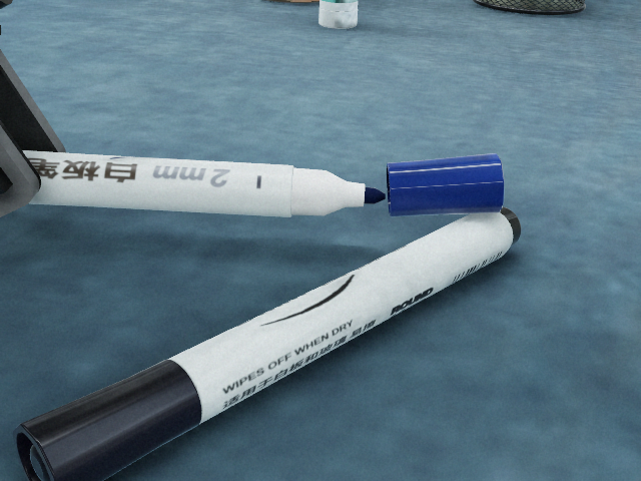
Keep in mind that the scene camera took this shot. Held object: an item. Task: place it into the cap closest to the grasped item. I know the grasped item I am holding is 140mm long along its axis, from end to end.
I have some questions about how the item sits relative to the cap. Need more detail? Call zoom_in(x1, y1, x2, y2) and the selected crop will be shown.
zoom_in(280, 110, 410, 240)
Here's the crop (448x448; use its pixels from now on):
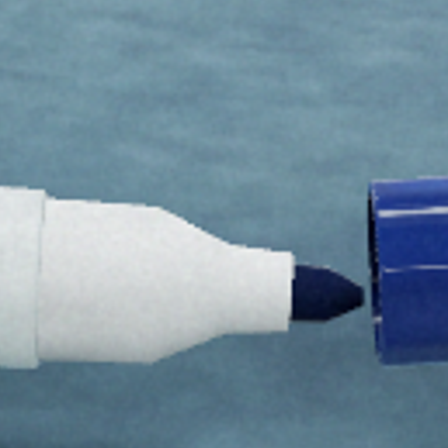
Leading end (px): (363, 296)
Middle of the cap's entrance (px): (374, 274)
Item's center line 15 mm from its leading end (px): (178, 286)
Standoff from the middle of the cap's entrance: 0.1 cm
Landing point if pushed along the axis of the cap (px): (375, 295)
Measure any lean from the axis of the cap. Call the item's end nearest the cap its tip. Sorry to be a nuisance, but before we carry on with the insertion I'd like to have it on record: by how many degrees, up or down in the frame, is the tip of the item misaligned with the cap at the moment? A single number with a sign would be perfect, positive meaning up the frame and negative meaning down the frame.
-7°
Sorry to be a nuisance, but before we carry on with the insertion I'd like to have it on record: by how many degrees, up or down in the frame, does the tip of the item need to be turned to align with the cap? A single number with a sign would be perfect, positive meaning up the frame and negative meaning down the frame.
+7°
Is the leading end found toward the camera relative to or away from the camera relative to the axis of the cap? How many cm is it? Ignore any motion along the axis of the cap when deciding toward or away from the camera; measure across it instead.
Hard to tell from this view: probably between 0.4 cm toward and 1.8 cm away. I'd look again from closer, or from another side.
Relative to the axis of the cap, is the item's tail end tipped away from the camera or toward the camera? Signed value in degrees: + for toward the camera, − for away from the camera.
2
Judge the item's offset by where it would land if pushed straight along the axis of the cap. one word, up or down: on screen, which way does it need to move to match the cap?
up
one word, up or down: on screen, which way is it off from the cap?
down
